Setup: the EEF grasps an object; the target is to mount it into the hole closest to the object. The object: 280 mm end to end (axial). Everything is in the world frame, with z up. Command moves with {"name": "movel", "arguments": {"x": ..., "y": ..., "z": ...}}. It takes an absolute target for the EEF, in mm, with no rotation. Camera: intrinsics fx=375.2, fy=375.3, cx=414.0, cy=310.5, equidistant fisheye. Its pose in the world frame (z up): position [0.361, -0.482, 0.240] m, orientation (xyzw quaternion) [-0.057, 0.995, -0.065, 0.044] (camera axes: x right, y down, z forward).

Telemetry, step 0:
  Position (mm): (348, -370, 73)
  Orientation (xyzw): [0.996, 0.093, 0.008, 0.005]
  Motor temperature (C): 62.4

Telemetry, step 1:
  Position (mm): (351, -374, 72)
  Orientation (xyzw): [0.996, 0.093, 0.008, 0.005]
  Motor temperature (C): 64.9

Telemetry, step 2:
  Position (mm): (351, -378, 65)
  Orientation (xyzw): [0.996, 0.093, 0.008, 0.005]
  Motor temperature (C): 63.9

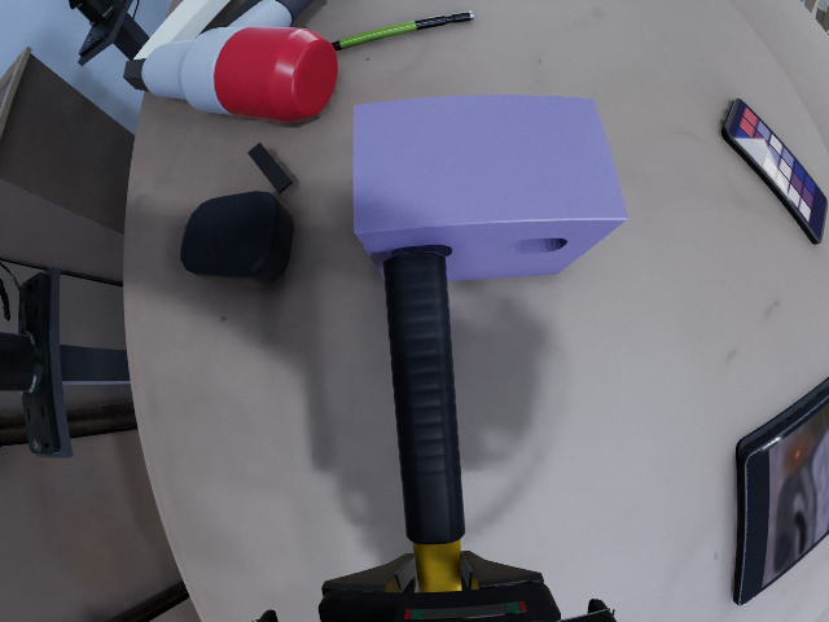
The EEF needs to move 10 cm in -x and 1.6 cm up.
{"name": "movel", "arguments": {"x": 251, "y": -378, "z": 81}}
